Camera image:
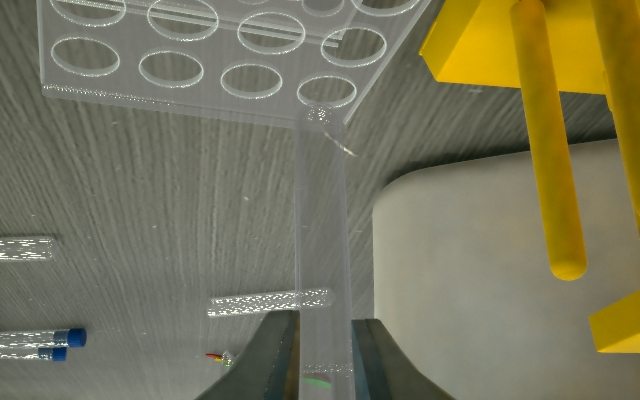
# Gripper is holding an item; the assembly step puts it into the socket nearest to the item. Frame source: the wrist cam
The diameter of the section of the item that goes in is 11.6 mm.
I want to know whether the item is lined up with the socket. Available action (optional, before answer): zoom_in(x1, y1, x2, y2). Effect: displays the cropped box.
zoom_in(220, 40, 430, 250)
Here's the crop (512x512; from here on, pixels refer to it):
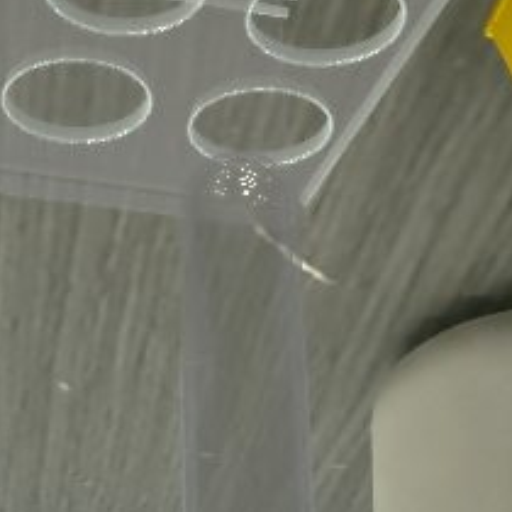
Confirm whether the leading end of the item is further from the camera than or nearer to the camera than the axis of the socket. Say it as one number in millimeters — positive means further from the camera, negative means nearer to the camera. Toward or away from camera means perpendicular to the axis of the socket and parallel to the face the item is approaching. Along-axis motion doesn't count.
0.1
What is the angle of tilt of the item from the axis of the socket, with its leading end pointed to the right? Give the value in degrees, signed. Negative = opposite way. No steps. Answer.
0
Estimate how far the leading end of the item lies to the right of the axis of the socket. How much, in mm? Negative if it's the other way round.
-2.3
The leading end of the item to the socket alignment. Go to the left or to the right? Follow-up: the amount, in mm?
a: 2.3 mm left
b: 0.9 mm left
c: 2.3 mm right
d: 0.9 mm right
c
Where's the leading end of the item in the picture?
[238, 160]
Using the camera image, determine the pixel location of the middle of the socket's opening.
[260, 130]
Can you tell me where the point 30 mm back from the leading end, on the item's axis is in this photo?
[246, 435]
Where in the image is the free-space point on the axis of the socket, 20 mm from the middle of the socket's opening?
[268, 310]
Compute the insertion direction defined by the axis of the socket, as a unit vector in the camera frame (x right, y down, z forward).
[-0.03, -0.91, 0.41]
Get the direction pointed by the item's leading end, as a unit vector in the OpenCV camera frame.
[-0.03, -0.89, 0.45]
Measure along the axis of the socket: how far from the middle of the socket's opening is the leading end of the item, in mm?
3.4 mm
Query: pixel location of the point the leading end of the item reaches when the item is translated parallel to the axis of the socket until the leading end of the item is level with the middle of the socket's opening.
[237, 131]
